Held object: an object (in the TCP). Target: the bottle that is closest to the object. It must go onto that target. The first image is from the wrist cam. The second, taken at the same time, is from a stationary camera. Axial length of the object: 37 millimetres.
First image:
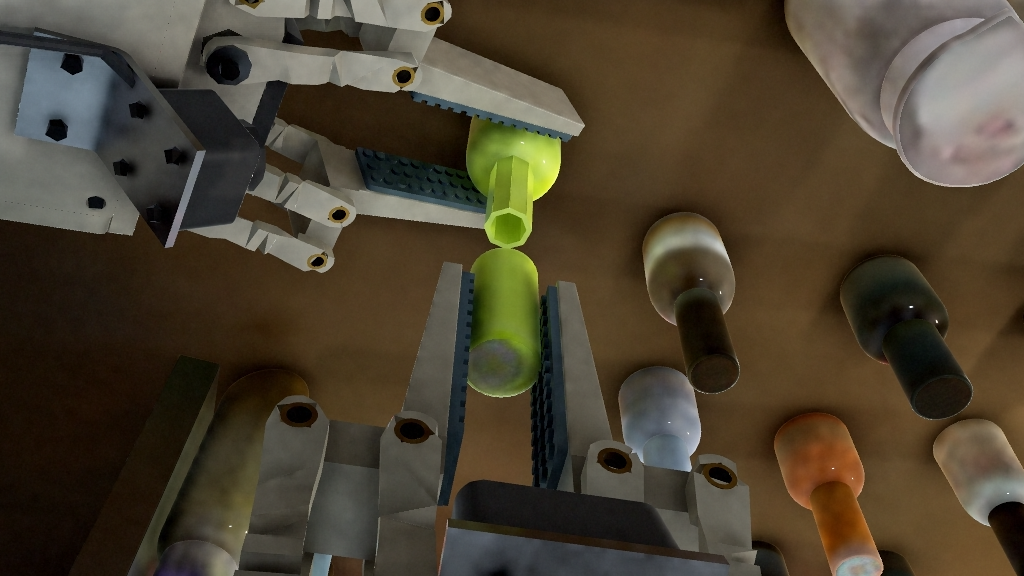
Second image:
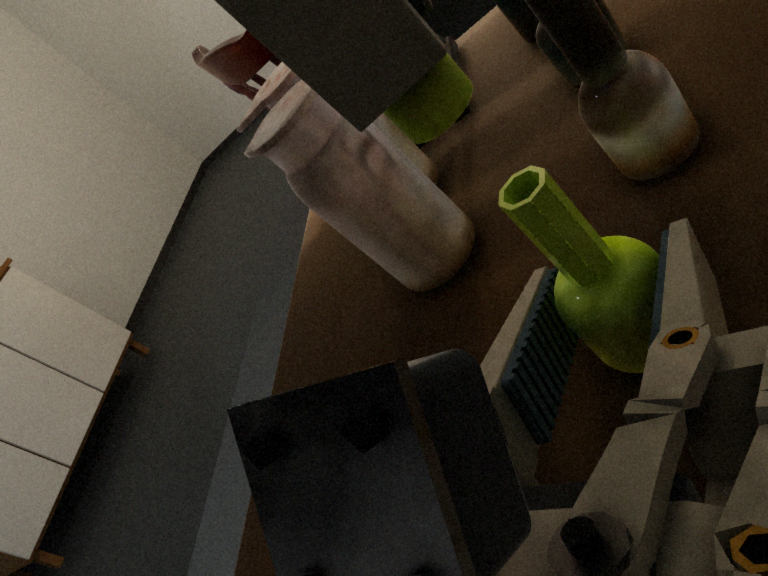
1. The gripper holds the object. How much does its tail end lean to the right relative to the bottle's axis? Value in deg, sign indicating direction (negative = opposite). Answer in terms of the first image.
1

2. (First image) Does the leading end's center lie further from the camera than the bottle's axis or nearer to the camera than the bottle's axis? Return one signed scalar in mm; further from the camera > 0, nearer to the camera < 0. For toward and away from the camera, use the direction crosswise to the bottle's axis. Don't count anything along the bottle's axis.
-1.8
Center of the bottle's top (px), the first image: [507, 228]
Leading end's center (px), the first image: [503, 275]
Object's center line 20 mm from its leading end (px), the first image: [502, 322]
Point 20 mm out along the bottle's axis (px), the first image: [505, 267]
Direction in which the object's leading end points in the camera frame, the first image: [0.01, -0.54, 0.84]
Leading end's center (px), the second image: [442, 113]
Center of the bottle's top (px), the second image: [520, 187]
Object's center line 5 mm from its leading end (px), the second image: [426, 96]
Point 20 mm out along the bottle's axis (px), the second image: [468, 128]
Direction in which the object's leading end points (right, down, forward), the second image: [0.69, 0.54, 0.49]
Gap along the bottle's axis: 26.5 mm
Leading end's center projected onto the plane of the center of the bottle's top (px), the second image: [514, 193]
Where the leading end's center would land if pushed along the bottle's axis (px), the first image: [507, 222]

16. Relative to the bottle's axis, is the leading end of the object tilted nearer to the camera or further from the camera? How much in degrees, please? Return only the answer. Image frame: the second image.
1° nearer

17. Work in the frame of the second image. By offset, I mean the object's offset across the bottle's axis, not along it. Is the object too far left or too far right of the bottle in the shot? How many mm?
Left, 1.8 mm

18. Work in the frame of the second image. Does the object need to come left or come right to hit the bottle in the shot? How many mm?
Right, 1.8 mm
